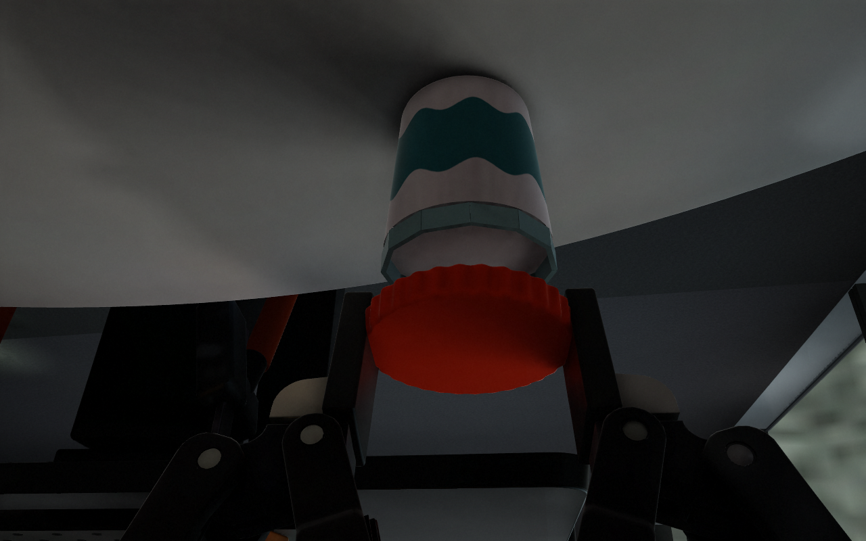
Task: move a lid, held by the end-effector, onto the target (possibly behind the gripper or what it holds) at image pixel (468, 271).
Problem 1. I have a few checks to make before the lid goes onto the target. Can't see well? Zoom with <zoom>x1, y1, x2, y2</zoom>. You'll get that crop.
<zoom>260, 120, 640, 500</zoom>
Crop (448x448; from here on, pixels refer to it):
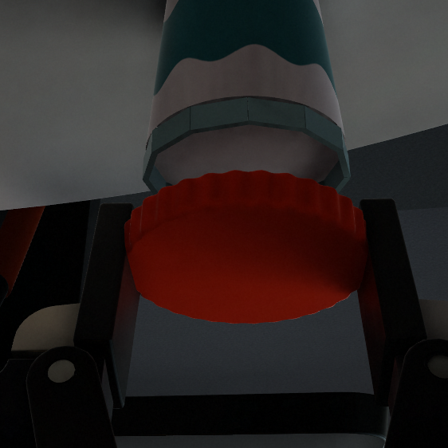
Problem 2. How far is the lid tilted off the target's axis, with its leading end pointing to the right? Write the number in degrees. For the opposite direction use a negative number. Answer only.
0
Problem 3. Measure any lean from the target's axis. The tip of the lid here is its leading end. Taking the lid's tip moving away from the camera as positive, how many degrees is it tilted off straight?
6°
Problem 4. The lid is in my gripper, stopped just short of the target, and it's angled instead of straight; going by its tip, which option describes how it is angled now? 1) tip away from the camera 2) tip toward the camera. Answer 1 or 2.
1
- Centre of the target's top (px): (246, 179)
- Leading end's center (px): (245, 239)
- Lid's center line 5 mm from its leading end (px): (245, 260)
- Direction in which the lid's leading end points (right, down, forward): [0.02, -0.81, 0.58]
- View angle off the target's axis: 60°
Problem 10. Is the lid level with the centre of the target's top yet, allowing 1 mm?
No
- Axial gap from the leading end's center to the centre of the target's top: 14.7 mm
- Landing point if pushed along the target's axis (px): (243, 179)
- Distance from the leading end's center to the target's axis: 0.6 mm
